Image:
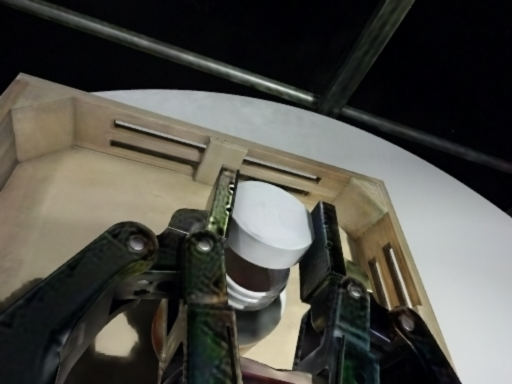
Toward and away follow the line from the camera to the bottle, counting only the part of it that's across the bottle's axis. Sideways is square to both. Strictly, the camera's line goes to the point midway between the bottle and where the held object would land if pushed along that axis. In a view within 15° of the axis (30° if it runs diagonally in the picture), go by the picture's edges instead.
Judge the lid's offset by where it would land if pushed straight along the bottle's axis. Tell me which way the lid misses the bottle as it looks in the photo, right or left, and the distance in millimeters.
Left, 4.0 millimeters
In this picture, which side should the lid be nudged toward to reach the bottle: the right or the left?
It should be nudged toward the right.
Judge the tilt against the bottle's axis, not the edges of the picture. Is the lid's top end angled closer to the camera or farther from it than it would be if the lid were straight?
It's angled farther from the camera.
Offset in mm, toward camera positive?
-4.5 mm
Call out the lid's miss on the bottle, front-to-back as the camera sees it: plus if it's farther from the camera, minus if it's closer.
+4.5 mm
